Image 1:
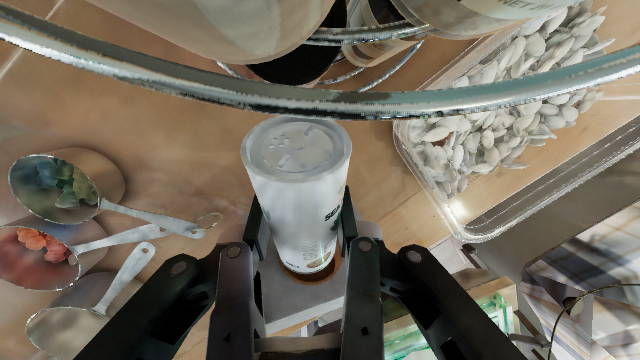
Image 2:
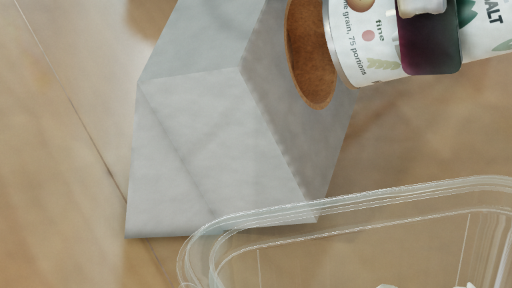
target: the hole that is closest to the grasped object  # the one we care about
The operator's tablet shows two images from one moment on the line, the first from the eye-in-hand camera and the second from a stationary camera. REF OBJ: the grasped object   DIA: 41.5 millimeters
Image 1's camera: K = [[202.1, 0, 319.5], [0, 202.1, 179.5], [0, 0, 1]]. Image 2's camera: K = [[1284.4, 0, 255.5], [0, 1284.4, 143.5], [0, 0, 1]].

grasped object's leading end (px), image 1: (306, 243)
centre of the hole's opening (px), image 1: (310, 250)
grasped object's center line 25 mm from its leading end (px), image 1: (305, 226)
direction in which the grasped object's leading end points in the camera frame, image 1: [-0.01, 0.66, 0.75]
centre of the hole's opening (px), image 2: (311, 47)
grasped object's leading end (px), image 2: (340, 38)
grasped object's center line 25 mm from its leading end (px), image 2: (401, 23)
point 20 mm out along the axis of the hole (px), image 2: (358, 40)
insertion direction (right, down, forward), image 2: [-0.89, 0.10, 0.45]
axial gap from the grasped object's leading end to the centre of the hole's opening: 11.5 mm
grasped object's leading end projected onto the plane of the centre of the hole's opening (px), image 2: (314, 42)
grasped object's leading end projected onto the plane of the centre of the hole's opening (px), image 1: (305, 250)
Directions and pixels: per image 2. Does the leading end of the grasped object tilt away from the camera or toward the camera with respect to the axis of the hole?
toward
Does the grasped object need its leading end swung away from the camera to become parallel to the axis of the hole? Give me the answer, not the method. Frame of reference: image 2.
yes
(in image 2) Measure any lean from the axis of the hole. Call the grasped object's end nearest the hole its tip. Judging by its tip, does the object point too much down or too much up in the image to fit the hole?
down
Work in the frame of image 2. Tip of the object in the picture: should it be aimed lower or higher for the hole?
higher
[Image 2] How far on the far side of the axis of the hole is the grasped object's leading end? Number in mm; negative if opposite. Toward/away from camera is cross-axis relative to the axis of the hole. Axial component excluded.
3.3
